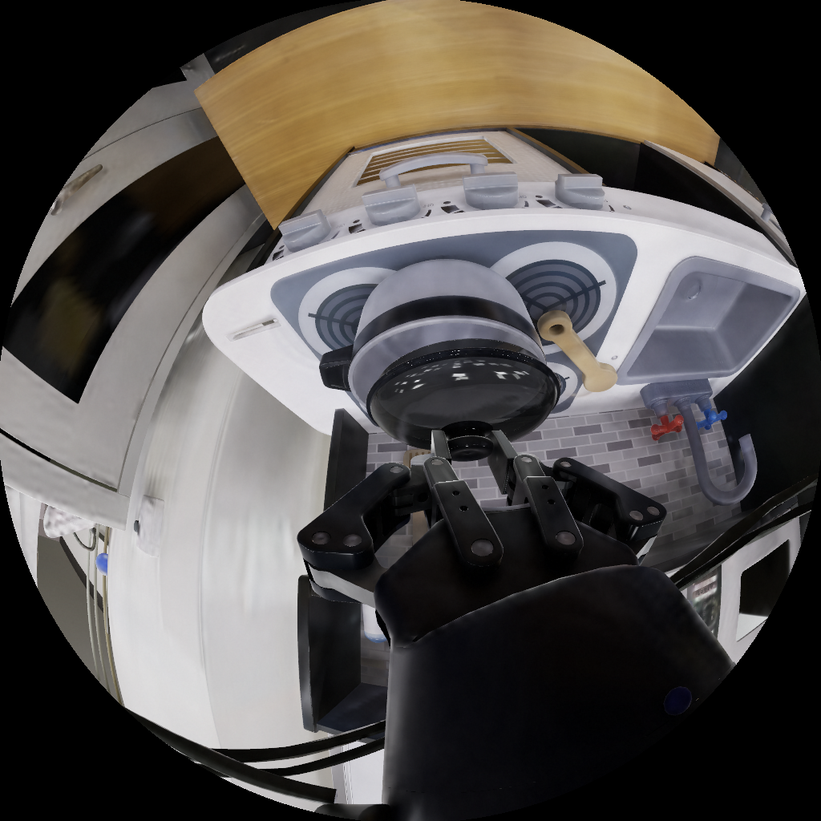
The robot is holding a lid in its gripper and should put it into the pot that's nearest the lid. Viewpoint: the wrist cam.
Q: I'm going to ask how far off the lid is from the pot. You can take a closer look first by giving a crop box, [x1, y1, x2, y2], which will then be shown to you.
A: [320, 240, 690, 610]
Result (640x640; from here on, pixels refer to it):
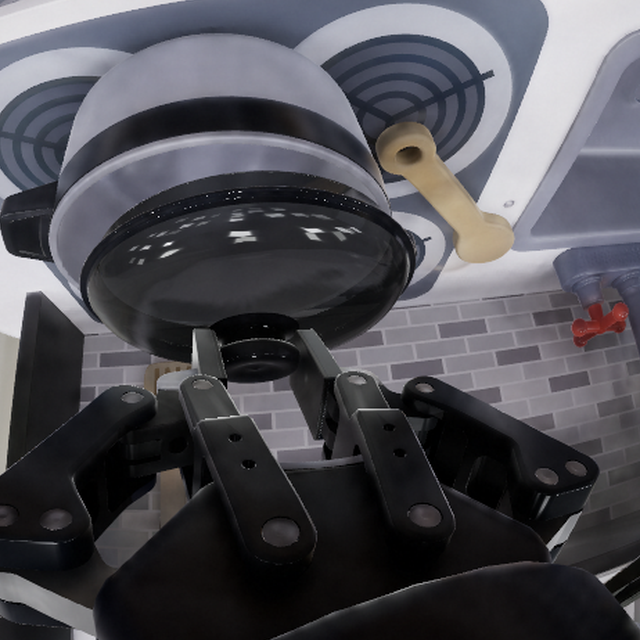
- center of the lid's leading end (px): [247, 269]
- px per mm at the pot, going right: 2.8
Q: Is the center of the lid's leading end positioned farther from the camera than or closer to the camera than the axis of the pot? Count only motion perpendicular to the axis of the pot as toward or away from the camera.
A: farther
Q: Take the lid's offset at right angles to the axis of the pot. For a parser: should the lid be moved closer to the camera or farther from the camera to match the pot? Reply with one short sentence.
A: It should be moved closer to the camera.
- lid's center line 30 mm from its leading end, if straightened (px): [253, 346]
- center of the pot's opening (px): [222, 258]
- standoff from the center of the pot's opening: 2.6 mm
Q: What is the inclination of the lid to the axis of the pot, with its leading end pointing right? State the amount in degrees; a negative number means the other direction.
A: 0
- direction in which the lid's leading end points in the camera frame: [0.01, -0.89, 0.45]
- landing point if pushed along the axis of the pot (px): [246, 263]
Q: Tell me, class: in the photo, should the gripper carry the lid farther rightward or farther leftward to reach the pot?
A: It should carry it farther leftward.
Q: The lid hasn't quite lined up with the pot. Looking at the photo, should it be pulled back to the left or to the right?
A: It should be pulled back to the left.
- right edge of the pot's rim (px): [381, 248]
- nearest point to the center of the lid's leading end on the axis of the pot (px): [222, 265]
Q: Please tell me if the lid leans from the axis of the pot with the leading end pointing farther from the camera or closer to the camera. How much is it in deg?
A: 0°
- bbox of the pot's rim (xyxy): [58, 145, 383, 323]
